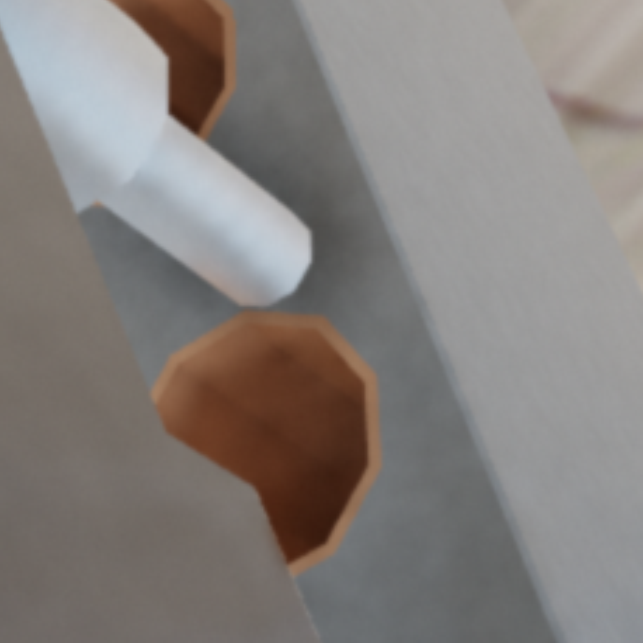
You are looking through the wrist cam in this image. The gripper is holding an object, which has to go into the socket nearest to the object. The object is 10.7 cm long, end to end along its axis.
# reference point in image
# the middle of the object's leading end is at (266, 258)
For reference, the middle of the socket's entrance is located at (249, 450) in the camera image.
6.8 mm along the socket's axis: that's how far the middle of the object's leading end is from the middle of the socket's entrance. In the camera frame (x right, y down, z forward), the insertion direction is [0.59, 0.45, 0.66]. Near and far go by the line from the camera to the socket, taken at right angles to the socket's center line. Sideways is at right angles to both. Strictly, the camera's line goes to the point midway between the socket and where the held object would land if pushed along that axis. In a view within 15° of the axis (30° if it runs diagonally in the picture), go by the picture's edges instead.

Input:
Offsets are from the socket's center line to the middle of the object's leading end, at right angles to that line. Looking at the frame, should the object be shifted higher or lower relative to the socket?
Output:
Lower
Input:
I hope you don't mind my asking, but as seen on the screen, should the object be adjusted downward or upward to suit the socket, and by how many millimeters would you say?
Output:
Downward, 8 mm
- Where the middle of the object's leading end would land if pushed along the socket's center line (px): (341, 314)
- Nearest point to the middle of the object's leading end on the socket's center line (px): (171, 399)
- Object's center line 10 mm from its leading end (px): (146, 166)
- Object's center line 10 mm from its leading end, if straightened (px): (146, 168)
